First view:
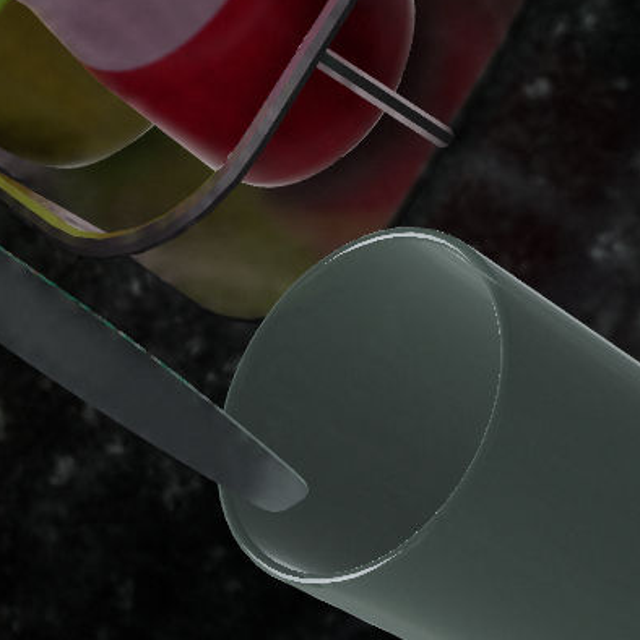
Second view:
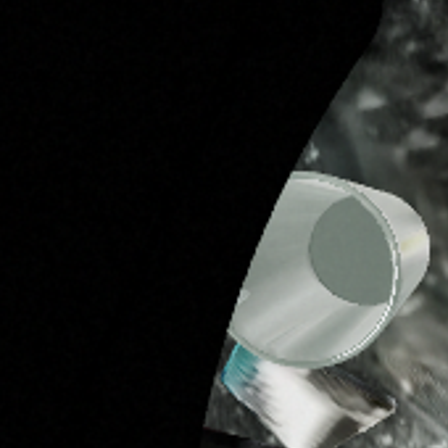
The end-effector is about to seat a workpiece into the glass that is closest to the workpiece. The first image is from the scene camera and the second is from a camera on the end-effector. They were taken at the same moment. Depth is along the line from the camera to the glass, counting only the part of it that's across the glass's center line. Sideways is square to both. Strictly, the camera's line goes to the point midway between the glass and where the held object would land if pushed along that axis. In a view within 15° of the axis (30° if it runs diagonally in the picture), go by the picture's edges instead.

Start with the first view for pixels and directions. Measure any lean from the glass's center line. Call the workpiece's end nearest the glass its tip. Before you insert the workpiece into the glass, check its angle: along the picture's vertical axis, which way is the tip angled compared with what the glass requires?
Down
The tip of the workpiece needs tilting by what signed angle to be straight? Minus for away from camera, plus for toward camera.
-2.8°
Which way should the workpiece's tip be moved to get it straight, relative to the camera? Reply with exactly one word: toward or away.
away
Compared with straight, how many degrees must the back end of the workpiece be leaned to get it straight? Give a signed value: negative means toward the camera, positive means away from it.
-2.8°
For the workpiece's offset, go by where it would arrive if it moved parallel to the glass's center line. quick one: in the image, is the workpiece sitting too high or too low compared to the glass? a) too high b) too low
b
